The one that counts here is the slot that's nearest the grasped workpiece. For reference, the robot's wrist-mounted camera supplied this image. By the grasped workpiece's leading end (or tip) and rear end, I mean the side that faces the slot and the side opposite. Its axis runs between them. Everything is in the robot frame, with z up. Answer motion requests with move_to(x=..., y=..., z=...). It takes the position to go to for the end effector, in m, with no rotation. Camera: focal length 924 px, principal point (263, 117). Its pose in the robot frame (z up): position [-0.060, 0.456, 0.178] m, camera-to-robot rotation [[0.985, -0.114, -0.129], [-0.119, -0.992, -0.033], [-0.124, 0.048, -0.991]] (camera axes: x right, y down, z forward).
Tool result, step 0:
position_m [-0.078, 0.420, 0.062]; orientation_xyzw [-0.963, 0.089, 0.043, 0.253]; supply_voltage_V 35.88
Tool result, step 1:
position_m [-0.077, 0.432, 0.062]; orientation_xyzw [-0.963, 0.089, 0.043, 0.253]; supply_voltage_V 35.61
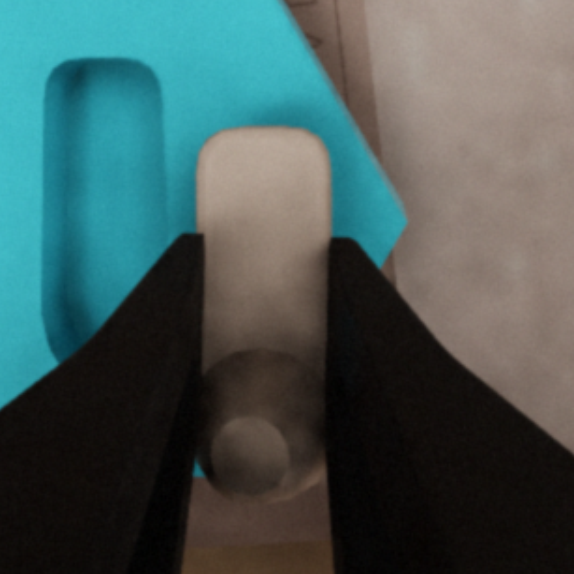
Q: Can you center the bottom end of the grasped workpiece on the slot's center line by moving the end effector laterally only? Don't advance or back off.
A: move_to(x=-0.101, y=0.444, z=0.062)

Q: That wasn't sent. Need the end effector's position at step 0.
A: [-0.078, 0.420, 0.062]

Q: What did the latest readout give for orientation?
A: [-0.963, 0.089, 0.043, 0.253]

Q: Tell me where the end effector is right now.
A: [-0.077, 0.432, 0.062]
